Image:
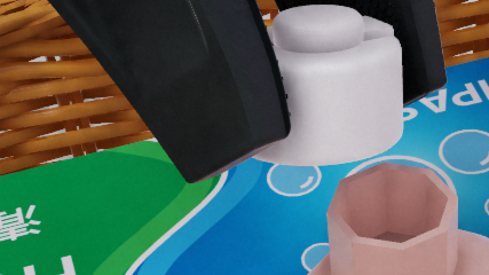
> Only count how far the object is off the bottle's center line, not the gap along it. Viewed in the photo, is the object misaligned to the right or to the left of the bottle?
Left

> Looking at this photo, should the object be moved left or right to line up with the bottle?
It should be moved right.

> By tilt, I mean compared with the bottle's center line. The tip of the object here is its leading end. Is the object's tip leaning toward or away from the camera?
It's leaning toward the camera.
